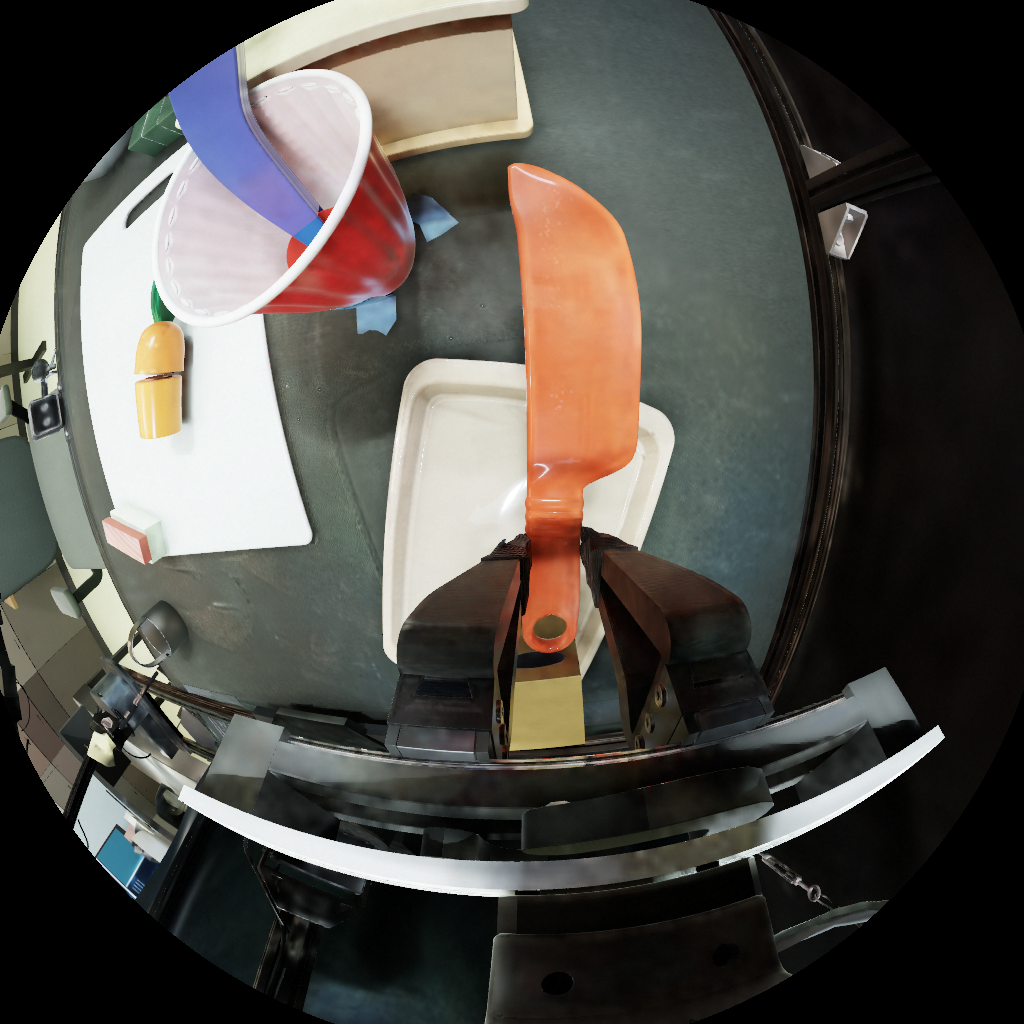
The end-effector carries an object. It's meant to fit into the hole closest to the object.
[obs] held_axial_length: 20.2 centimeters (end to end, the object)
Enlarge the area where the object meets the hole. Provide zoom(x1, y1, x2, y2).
zoom(390, 500, 660, 770)
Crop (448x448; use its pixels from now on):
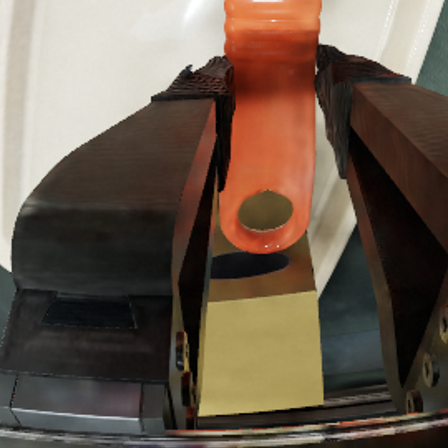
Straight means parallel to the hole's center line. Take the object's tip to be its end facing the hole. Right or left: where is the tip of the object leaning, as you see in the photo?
left
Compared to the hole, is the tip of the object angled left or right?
Left.
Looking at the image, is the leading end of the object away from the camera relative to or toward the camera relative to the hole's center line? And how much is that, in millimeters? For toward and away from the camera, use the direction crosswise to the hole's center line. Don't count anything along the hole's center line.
Away, 4.7 mm
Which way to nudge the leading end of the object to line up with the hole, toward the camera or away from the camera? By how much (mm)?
Toward, 4.7 mm
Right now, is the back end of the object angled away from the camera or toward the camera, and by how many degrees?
Toward the camera, 4 degrees
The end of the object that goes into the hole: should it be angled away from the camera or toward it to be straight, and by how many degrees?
Toward the camera, 4°
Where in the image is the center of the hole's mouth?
[239, 264]
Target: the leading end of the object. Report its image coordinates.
[261, 247]
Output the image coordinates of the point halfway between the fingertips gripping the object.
[272, 62]
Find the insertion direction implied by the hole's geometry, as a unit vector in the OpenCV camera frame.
[0.16, 0.92, 0.36]
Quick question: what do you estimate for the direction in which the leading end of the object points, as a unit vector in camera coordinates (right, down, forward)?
[-0.01, 0.91, 0.42]
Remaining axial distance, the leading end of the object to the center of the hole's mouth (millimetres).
0.8 mm
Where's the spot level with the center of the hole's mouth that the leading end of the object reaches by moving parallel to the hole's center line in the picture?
[261, 249]
